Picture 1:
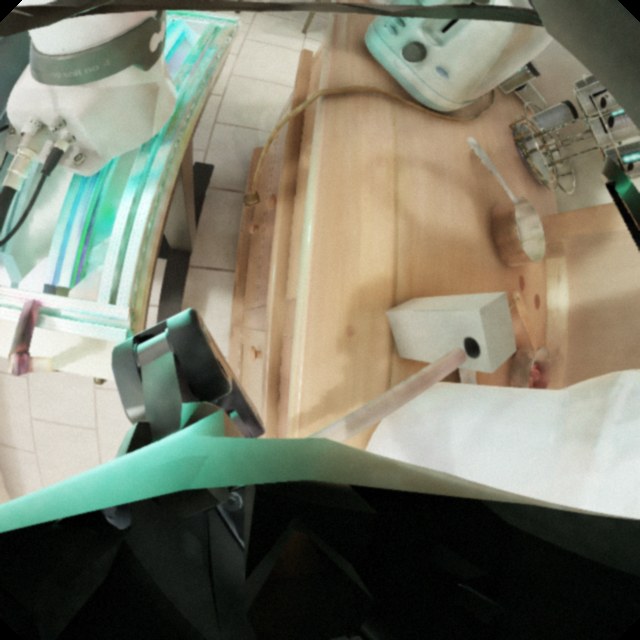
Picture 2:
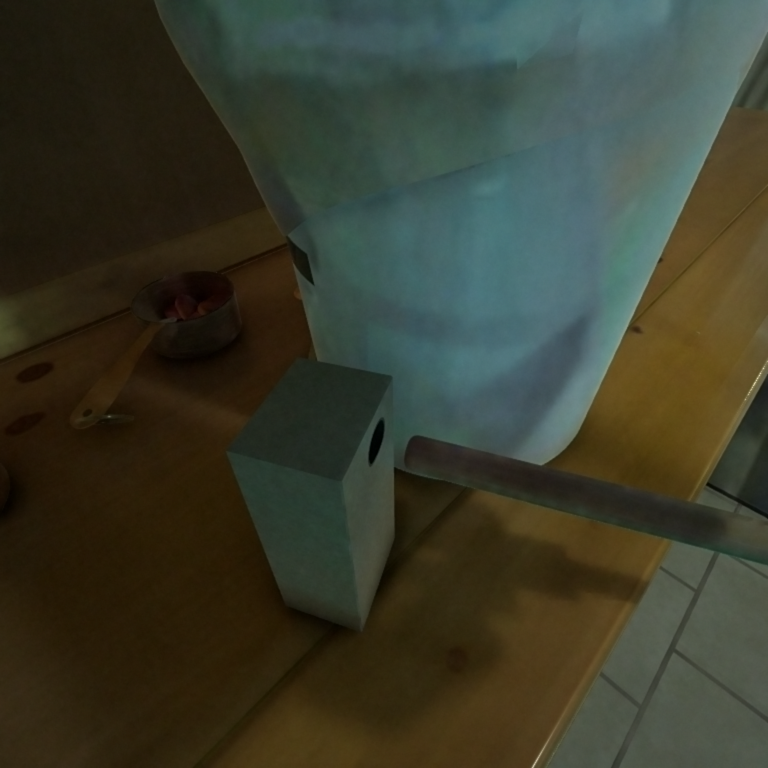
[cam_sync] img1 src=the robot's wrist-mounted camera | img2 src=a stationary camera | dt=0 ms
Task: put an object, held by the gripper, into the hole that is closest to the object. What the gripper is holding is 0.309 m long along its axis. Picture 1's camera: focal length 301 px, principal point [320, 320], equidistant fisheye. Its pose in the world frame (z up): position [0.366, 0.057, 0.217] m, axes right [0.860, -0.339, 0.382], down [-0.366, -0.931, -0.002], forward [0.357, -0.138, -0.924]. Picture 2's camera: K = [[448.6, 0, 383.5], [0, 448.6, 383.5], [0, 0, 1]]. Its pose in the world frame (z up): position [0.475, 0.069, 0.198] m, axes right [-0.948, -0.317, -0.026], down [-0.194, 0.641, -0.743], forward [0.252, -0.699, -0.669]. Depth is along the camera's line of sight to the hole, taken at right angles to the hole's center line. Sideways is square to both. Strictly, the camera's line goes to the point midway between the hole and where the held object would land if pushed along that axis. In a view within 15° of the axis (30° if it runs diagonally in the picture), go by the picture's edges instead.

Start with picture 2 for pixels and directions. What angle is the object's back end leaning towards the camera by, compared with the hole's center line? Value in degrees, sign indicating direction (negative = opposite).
-6
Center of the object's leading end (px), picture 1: [462, 353]
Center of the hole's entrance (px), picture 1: [471, 347]
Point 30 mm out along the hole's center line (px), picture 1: [442, 368]
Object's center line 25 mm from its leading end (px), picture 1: [435, 372]
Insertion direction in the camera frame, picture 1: [0.86, -0.37, 0.36]
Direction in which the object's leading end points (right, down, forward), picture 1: [0.87, -0.42, 0.27]
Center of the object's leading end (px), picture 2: [405, 450]
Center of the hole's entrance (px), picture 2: [376, 441]
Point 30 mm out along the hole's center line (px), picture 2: [470, 464]
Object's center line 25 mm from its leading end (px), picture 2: [485, 470]
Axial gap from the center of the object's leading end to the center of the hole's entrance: 9.8 mm
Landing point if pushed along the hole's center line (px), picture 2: [376, 443]
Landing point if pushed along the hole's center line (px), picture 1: [471, 347]
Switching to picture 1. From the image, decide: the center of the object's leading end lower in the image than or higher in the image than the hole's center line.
Higher
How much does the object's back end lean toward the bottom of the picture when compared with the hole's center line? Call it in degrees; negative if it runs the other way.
1
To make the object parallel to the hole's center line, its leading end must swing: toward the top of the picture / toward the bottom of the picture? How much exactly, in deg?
1° down
